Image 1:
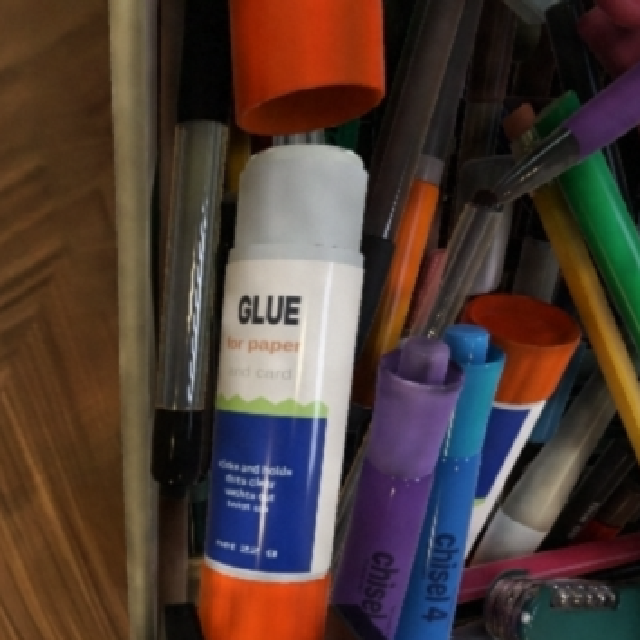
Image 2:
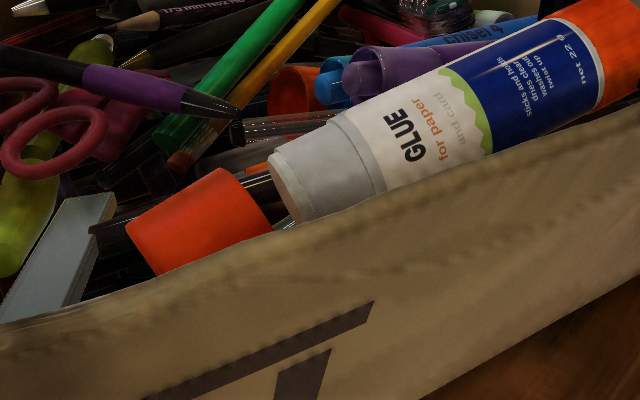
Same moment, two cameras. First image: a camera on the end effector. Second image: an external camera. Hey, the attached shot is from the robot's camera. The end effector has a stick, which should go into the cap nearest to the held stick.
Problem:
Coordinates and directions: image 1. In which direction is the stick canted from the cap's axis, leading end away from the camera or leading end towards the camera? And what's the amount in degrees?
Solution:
away, 2.9°
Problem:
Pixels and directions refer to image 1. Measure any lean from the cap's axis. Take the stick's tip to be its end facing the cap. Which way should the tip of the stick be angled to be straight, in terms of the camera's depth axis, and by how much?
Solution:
Toward the camera, 2.9°
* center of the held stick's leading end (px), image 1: (304, 160)
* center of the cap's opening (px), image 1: (309, 111)
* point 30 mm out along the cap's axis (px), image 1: (319, 275)
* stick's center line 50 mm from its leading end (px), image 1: (283, 422)
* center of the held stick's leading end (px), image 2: (286, 200)
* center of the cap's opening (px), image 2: (253, 216)
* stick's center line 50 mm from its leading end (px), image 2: (465, 107)
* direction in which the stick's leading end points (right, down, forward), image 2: [-0.87, 0.46, -0.16]
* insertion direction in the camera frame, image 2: [-0.79, 0.55, -0.26]
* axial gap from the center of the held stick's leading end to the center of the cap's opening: 8 mm
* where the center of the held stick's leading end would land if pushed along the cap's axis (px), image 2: (256, 220)
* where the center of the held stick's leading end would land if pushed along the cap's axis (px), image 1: (301, 112)
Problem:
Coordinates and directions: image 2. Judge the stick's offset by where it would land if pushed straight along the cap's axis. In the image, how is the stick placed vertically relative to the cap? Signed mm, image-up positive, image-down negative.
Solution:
-1 mm
